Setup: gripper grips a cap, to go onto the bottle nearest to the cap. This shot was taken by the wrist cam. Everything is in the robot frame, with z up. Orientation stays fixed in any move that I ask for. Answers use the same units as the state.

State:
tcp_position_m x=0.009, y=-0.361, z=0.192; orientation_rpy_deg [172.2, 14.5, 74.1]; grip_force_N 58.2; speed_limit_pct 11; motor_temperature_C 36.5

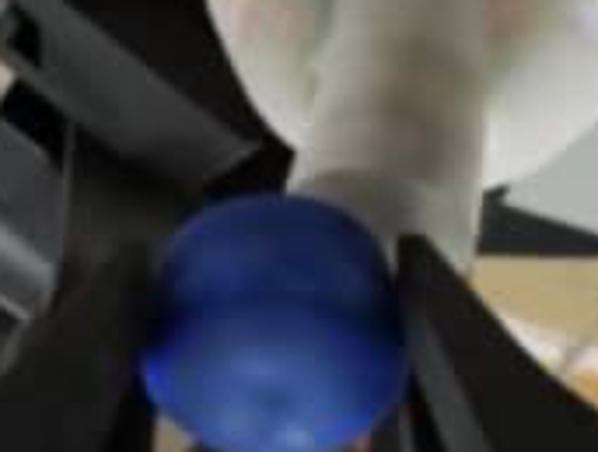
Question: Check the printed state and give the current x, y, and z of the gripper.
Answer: x=0.009, y=-0.361, z=0.192
